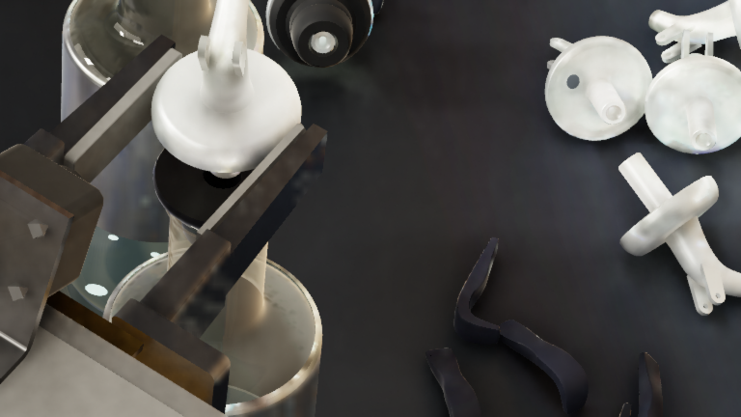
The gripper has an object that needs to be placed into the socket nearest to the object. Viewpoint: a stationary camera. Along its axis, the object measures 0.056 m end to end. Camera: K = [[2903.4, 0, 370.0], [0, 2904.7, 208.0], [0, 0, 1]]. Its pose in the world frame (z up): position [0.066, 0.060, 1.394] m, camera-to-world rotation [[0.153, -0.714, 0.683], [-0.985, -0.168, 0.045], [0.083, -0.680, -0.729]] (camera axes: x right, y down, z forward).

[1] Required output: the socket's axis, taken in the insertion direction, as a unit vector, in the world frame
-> [0.00, 0.00, -1.00]
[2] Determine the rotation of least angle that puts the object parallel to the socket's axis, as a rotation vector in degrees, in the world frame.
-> [1, 5, 0]
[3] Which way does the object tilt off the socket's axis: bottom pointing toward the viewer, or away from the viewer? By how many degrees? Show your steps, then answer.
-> If it were straight, the object would be seen about 44° from end-on
It's seen about 39° from end-on
Its top leans 44 - 39 = 5° toward the viewer, so its bottom points away from the viewer
=> away, 5 deg
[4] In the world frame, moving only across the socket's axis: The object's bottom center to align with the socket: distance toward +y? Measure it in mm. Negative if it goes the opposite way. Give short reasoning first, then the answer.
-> Move to the right ≈ -0.6 mm, along [0.14, -0.99, 0.00]
Move away from the viewer ≈ 0.2 mm, along [0.99, 0.14, 0.00]
y: -0.6 × -0.99 + 0.2 × 0.14 = 0.6 mm
=> 0.6
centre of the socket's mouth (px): [222, 174]
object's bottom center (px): [225, 165]
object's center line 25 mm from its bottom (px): [226, 98]
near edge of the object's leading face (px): [224, 179]
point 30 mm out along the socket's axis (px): [228, 85]
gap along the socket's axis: 3.3 mm
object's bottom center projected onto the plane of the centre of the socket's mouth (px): [225, 175]
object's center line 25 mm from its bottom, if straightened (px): [230, 91]
